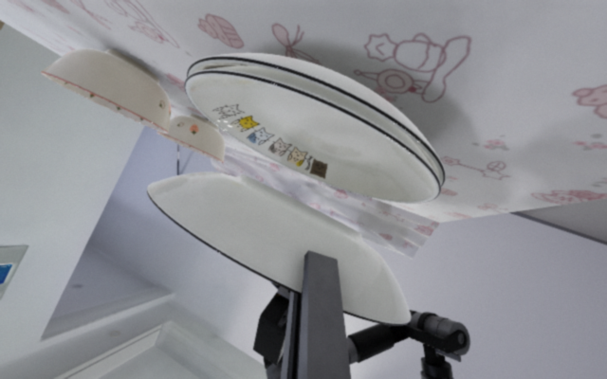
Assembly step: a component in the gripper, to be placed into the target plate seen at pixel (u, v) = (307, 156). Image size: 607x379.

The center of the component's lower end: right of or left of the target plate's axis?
right
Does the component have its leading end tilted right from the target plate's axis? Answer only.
yes
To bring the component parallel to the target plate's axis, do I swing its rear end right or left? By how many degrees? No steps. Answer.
right, 4°
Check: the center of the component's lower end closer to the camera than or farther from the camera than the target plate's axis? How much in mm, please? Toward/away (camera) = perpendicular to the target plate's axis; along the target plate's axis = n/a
Unclear from this view: probably between 13.0 mm closer and 4.0 mm farther. I'd look again from closer, or from another side.
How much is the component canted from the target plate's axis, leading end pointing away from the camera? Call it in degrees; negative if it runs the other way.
1
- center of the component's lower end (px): (301, 204)
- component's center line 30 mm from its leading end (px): (284, 237)
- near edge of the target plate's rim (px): (322, 105)
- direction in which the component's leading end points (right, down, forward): [0.45, -0.89, 0.09]
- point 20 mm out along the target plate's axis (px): (298, 177)
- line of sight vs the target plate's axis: 77°
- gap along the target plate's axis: 40.2 mm
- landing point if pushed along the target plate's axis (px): (319, 161)
